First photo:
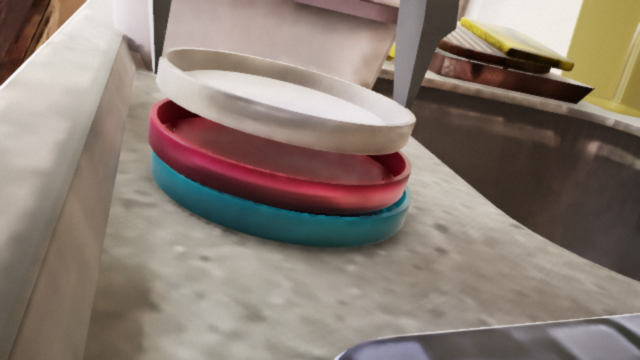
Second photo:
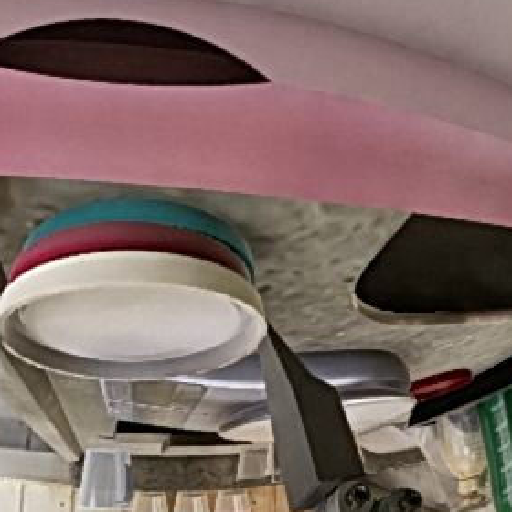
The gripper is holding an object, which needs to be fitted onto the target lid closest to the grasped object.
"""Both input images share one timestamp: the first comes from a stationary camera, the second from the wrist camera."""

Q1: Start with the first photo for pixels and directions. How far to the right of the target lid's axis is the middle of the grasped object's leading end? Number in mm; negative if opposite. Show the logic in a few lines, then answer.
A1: Leading end at [284, 110], target lid at [284, 133]
Gap along the axis ≈ 5.4 mm
Pushed straight on, it lands at [280, 126]
Its miss has a component of 5.3 px to the left
Scale that way ≈ 3.18 px/mm
Offset = 5.3 / 3.18 = 1.7 mm
So: -1.7

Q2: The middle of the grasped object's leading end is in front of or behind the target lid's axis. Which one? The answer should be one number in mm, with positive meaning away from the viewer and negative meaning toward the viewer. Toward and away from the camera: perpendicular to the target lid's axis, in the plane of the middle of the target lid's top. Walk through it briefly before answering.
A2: The first photo: leading end at [284, 110], target lid at [284, 133]
The second photo: leading end at [130, 318], target lid at [129, 312]
Let g be the gap along the axis, d the offset away from the first photo's camera, and s the offset to the right in the first photo
s ≈ -1.7 mm
In the first photo it looks 7.1 mm out along the axis: 0.97 g + 0.26 d = 7.1
In the second photo it looks 1.9 mm out along the axis: 0.92 g - 0.38 d + 0.11 s = 1.9
Solving: g = 5.3 mm, d = 7.4 mm
So: 7.4

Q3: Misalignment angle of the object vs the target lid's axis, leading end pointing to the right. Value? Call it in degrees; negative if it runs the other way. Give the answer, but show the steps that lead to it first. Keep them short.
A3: Leading end at [284, 110]
10 mm back along its center line: [291, 79]
If it were straight, that would be at [291, 79]
The difference has a component of 0.7 px to the right
At about 3.2 px/mm, that's 0.7 / 3.2 = 0.2 mm
Its rear end leans asin(0.2 / 10) = 1° that way, so its leading end points to the left
So: -1

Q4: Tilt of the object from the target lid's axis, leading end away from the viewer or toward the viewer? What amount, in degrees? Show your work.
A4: If it were straight, the object would be seen about 77° from end-on
It's seen about 78° from end-on
Its rear end leans 78 - 77 = 1° away from the viewer, so its leading end points toward the viewer
So: toward, 1°

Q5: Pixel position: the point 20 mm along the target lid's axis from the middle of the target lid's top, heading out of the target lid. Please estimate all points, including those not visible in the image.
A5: [298, 70]

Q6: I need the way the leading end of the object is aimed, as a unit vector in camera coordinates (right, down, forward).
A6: [-0.25, 0.92, 0.30]

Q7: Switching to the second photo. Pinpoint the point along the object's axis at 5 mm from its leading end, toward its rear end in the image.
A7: [130, 333]

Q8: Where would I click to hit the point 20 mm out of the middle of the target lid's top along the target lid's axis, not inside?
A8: [127, 370]

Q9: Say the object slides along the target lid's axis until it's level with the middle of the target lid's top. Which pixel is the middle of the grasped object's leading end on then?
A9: [131, 302]

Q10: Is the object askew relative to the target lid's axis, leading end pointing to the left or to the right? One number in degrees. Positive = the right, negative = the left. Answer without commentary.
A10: -1
